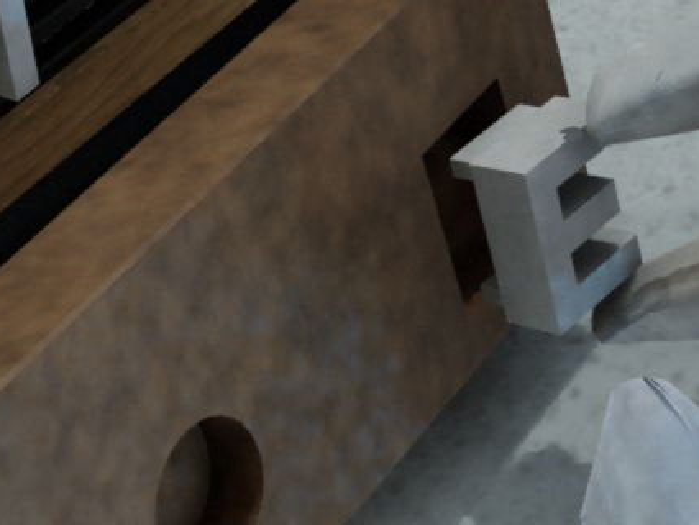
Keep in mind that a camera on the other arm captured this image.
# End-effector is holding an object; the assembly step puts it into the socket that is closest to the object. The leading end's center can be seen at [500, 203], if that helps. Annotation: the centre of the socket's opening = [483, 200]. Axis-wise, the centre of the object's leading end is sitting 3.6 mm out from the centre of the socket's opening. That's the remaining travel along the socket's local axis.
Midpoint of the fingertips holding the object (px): [575, 218]
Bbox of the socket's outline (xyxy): [421, 76, 539, 321]
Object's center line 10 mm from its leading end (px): [550, 213]
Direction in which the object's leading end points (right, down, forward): [-0.61, -0.23, 0.76]
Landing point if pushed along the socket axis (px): [481, 202]
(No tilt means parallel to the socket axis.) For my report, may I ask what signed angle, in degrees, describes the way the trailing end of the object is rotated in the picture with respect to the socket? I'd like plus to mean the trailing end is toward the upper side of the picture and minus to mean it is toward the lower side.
-6°
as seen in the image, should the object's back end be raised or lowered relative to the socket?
it should be raised.
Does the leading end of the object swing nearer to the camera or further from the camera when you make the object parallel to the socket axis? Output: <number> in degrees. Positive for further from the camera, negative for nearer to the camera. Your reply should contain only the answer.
-7
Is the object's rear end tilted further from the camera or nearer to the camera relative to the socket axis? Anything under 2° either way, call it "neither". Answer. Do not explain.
Nearer
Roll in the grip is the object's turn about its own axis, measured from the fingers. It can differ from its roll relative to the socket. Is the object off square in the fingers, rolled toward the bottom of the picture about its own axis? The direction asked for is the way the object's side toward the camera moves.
No
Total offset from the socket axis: 1 mm
